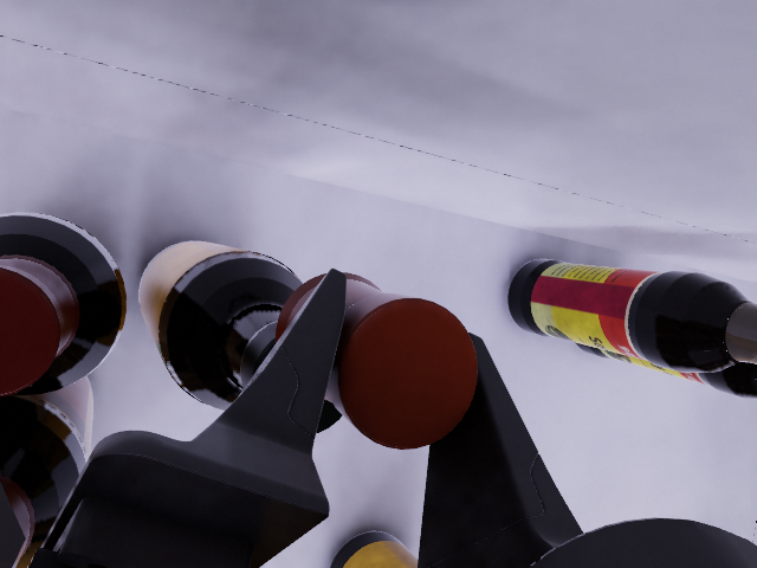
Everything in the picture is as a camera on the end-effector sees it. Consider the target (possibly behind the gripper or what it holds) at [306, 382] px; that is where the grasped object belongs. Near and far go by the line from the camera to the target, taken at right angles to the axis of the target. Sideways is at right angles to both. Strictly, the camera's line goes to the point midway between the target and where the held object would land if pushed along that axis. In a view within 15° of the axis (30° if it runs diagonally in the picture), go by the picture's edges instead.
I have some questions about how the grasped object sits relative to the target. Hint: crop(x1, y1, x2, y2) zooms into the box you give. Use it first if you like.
crop(200, 210, 500, 510)
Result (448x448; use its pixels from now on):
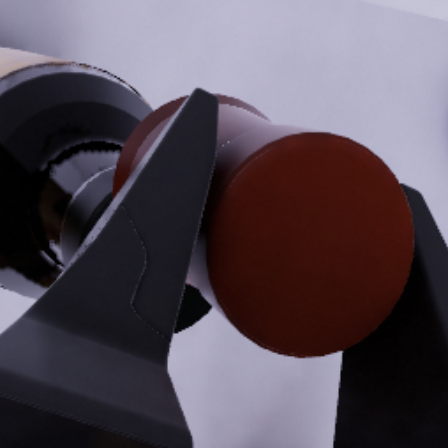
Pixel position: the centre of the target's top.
(159, 257)
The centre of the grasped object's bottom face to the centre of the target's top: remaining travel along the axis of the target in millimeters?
3.6 mm
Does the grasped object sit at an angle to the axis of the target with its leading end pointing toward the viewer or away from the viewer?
Away
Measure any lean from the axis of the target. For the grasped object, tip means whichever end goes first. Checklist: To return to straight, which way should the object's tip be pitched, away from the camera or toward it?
The tip should be pitched 5° toward the camera.
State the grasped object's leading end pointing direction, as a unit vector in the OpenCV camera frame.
[-0.34, -0.05, 0.94]
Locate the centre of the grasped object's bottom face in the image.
(207, 189)
